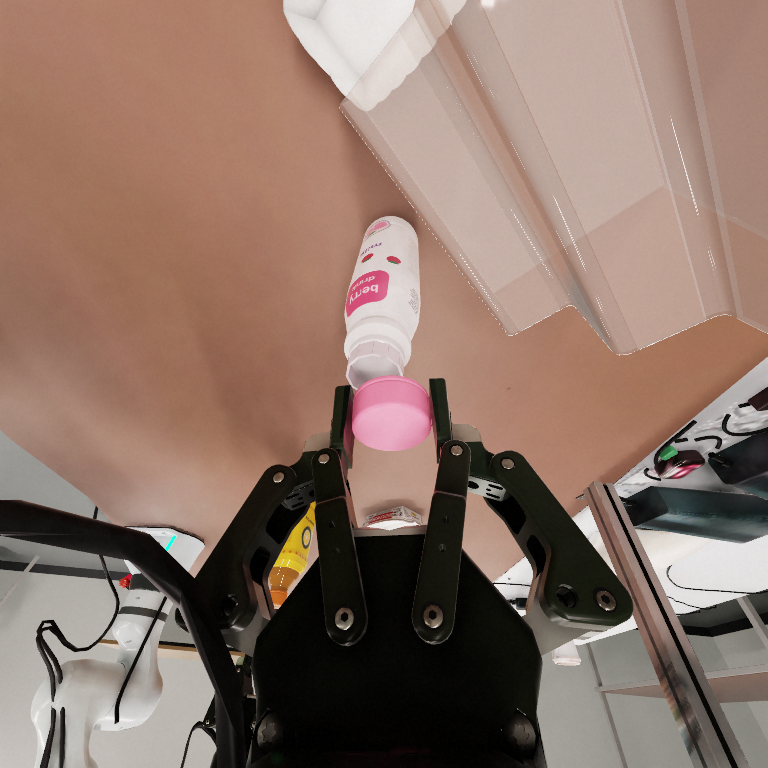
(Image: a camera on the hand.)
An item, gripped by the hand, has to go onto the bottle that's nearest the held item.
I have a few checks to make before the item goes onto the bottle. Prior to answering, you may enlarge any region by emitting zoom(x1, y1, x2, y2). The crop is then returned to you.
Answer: zoom(310, 290, 490, 470)
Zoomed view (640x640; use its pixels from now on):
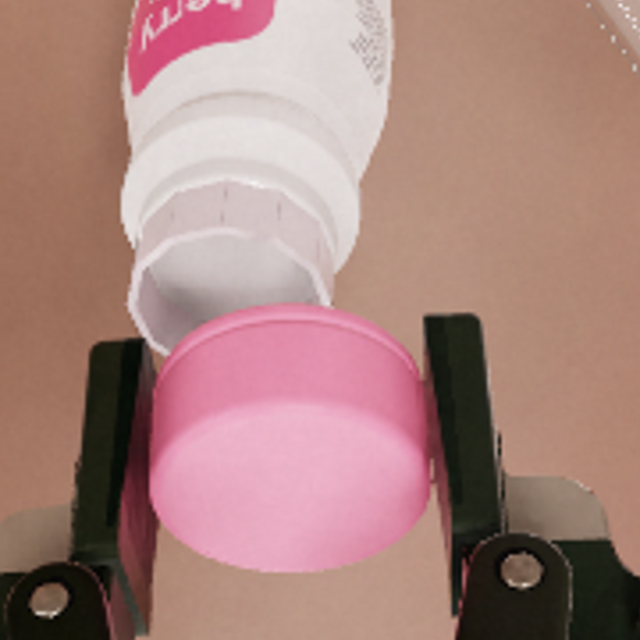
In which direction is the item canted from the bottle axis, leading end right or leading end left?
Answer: left
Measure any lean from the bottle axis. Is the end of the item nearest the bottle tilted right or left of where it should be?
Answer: left
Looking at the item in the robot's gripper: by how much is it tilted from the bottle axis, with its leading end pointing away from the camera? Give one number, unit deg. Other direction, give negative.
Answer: -2
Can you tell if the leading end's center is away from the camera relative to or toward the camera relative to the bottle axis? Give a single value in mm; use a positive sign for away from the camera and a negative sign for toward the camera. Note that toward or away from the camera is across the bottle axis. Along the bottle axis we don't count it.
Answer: -4.8
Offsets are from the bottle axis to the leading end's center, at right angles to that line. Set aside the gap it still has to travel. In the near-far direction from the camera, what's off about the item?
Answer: It's too near the camera.
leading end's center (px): [288, 394]
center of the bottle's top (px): [229, 306]
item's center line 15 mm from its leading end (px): [290, 475]
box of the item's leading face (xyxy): [154, 299, 422, 474]
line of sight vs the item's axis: 49 deg
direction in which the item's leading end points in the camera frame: [0.00, -0.72, 0.69]
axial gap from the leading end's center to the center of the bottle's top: 22.9 mm
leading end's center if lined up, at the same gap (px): [216, 409]
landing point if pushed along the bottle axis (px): [295, 291]
